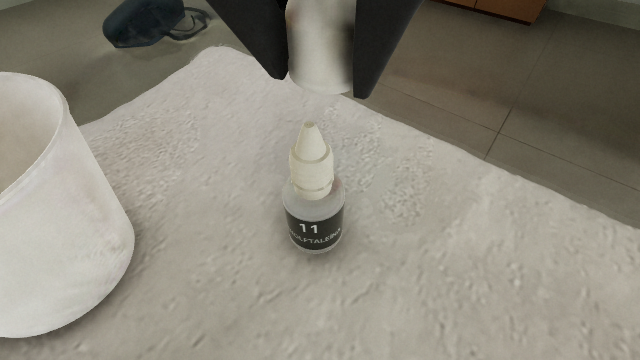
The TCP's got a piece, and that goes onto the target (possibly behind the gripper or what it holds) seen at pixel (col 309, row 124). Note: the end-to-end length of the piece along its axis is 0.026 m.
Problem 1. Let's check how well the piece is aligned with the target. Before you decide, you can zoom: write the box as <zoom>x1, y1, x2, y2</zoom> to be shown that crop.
<zoom>220, 0, 440, 220</zoom>
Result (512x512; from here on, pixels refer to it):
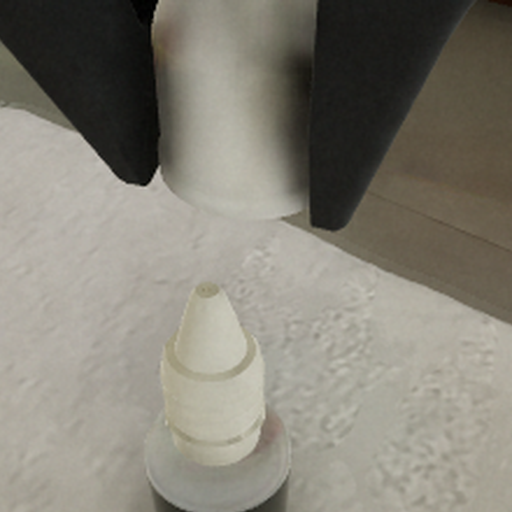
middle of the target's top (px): x=207, y=289
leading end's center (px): x=249, y=165
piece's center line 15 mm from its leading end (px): x=253, y=18
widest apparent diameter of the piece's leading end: 180 px
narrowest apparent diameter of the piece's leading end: 105 px
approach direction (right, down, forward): [-0.01, 0.63, 0.77]
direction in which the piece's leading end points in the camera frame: [0.00, 0.60, 0.80]
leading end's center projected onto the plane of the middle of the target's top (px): x=246, y=258
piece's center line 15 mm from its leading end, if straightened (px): x=254, y=15
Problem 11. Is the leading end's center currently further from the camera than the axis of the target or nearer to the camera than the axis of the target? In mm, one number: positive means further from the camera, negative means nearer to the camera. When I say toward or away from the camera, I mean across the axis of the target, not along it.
5.8
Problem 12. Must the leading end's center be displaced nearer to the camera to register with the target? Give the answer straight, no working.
yes
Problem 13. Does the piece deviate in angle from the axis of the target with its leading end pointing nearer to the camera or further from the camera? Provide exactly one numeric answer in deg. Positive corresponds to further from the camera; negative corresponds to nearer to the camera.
2
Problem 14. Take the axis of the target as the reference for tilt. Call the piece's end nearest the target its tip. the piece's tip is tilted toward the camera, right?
no
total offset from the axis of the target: 7.4 mm
